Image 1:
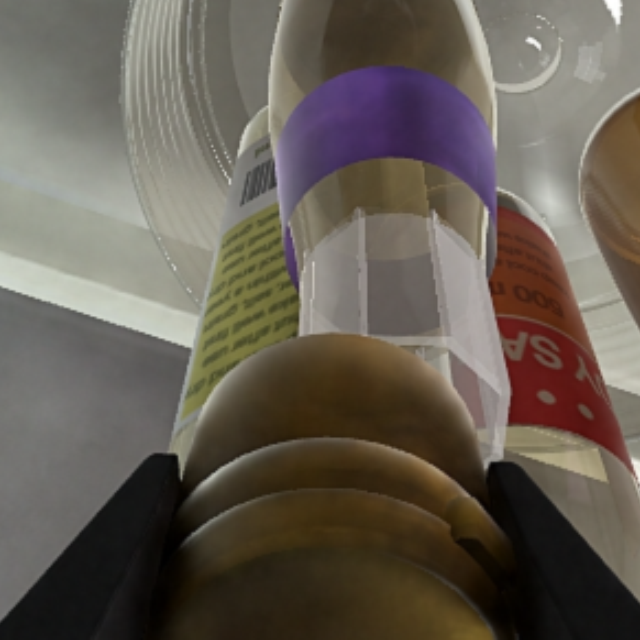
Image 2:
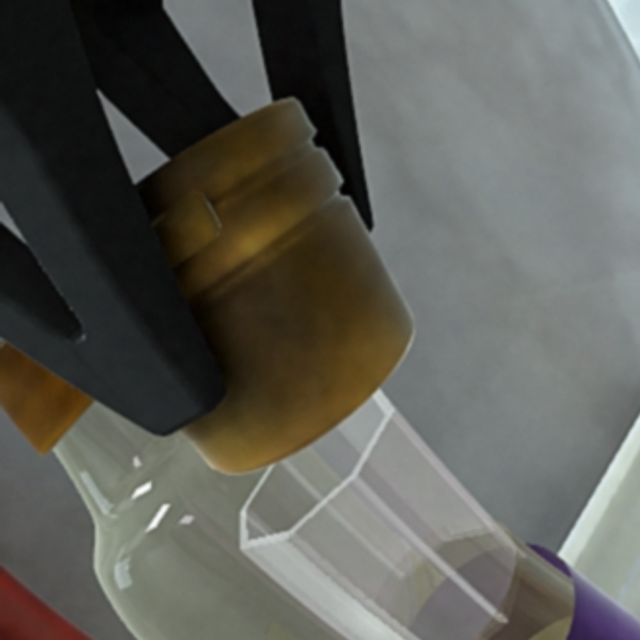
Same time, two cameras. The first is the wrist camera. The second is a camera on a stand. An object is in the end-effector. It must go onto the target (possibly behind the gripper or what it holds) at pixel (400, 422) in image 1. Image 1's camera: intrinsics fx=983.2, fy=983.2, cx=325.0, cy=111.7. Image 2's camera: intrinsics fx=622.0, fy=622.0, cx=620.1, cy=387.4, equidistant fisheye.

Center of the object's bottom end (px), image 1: [335, 456]
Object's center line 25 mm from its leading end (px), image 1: [330, 621]
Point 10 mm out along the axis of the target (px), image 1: [403, 483]
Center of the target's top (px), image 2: [310, 464]
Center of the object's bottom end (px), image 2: [308, 385]
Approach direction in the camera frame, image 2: [0.45, 0.73, 0.51]
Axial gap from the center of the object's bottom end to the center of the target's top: 0.0067 m
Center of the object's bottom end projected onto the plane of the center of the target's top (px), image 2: [339, 421]
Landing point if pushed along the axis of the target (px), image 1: [336, 416]
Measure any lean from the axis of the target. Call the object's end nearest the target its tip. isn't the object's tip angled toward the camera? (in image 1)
no
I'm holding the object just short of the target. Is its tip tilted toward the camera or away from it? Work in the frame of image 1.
Away from the camera.
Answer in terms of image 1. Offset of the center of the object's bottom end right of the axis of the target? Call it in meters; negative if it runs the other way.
-0.0079
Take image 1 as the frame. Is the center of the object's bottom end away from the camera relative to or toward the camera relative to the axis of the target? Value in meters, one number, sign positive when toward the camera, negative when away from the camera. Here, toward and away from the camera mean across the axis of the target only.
0.0010
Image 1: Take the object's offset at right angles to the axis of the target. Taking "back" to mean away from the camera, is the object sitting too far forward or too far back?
too far forward
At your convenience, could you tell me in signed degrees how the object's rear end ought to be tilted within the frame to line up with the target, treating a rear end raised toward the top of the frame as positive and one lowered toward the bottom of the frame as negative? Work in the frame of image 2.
-5°
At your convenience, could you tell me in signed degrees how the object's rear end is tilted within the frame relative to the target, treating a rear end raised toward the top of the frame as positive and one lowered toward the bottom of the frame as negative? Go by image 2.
+5°
